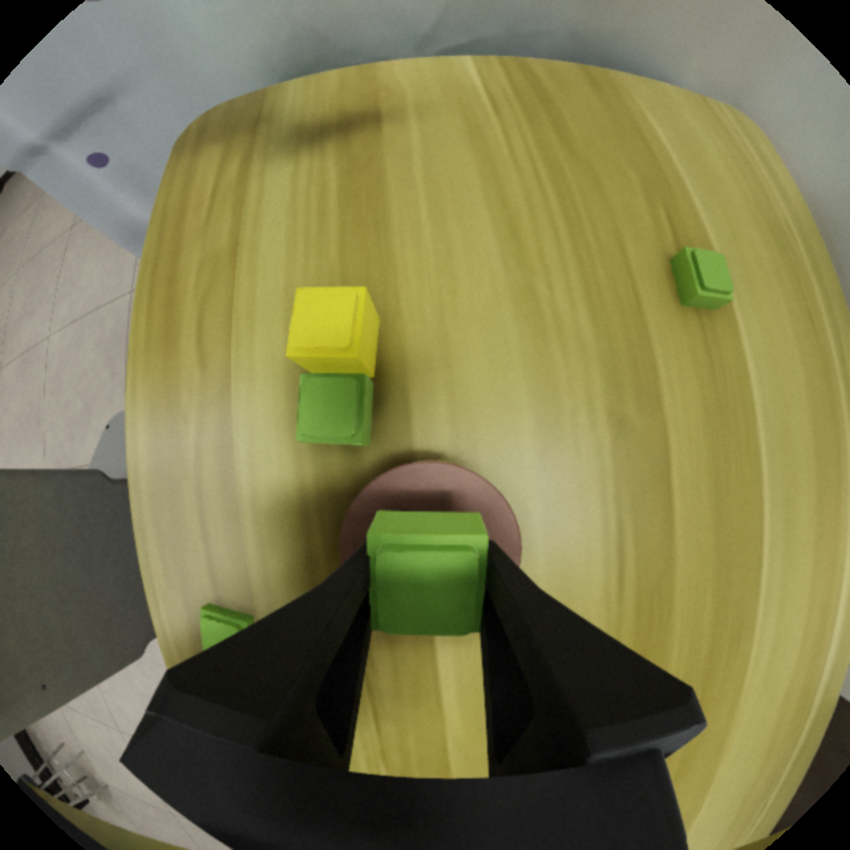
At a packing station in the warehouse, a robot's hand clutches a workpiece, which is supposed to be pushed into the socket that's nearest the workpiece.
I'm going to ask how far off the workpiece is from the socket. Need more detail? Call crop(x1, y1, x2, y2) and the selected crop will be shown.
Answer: crop(320, 410, 540, 630)
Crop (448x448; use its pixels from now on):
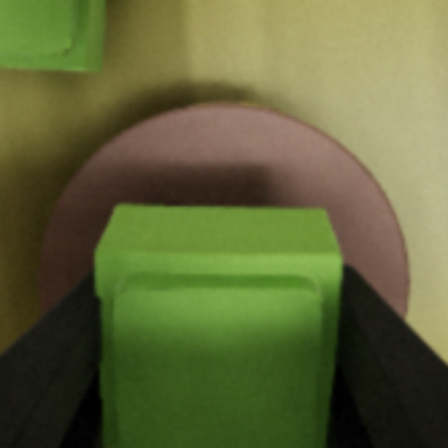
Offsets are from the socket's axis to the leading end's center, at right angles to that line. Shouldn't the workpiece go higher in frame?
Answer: No
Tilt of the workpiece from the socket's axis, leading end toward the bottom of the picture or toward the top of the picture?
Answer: Up
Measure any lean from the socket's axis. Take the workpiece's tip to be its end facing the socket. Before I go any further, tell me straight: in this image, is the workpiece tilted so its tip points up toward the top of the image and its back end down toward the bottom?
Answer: Yes
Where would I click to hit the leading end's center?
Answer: (219, 302)
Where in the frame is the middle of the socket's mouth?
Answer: (223, 292)
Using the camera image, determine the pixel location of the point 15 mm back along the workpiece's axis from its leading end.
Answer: (217, 348)
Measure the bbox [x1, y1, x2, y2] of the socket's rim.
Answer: [134, 202, 315, 376]
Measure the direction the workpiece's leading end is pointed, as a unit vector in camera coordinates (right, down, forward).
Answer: [0.03, -0.09, 1.00]
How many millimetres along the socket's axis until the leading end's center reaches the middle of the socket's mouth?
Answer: 27.2 mm
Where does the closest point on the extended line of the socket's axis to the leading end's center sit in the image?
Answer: (219, 336)
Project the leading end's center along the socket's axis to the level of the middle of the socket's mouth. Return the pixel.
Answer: (223, 264)
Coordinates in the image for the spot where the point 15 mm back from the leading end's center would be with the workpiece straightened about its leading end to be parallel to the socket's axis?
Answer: (216, 331)
